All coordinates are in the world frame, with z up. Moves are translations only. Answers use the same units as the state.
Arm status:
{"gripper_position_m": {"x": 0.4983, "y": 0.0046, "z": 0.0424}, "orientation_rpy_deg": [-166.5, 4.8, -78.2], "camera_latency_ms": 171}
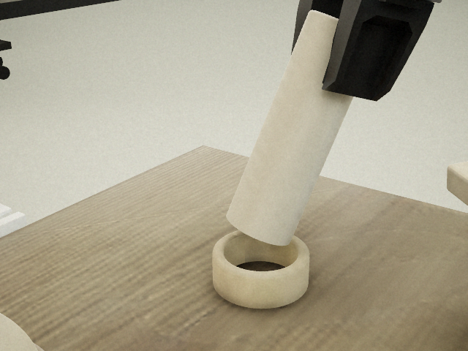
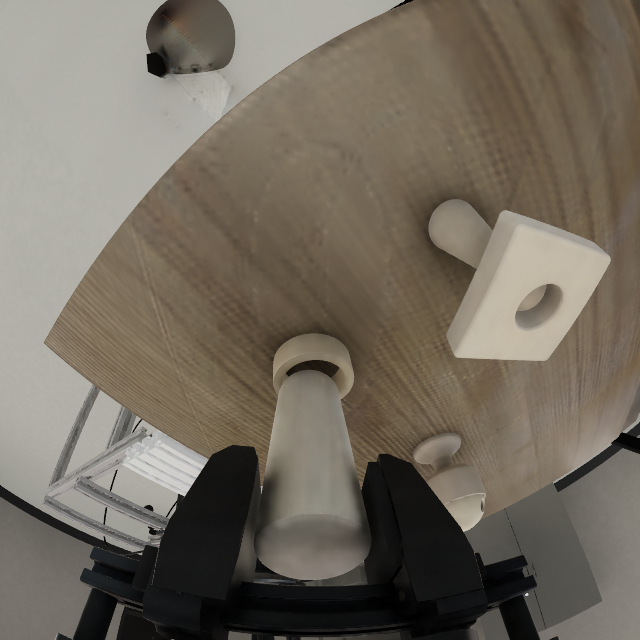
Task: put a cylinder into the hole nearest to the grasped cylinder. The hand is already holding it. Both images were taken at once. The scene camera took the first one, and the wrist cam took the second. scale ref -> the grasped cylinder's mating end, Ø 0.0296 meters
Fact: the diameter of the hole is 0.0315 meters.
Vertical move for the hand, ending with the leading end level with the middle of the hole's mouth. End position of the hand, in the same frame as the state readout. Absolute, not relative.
{"x": 0.4983, "y": 0.0046, "z": 0.0338}
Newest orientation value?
[-166.5, 4.8, -78.2]
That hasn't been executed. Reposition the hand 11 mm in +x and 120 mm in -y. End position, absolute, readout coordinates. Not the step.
{"x": 0.5093, "y": -0.1154, "z": 0.0424}
